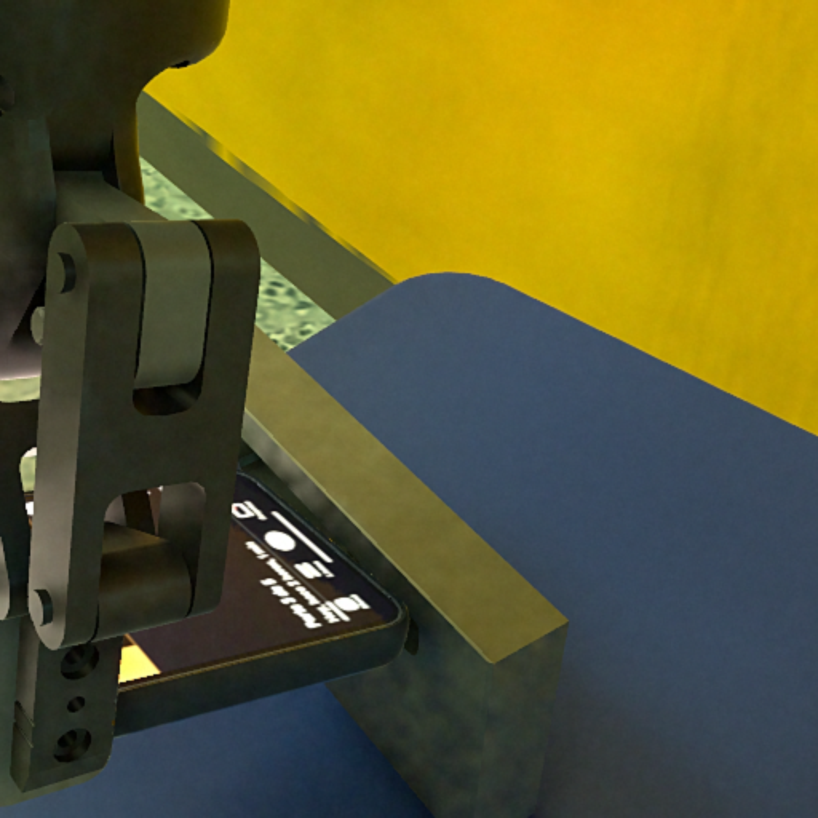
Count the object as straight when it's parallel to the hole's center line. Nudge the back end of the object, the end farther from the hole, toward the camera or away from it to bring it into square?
Away from it
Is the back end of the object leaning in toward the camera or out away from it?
toward
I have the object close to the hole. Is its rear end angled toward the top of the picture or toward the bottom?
Top
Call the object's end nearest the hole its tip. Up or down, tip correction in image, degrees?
Up 12°
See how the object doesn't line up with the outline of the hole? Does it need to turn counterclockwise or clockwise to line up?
clockwise
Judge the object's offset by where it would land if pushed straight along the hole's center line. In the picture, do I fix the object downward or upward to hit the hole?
Fix it upward in the picture.
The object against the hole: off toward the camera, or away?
toward the camera
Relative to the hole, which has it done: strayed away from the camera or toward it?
toward
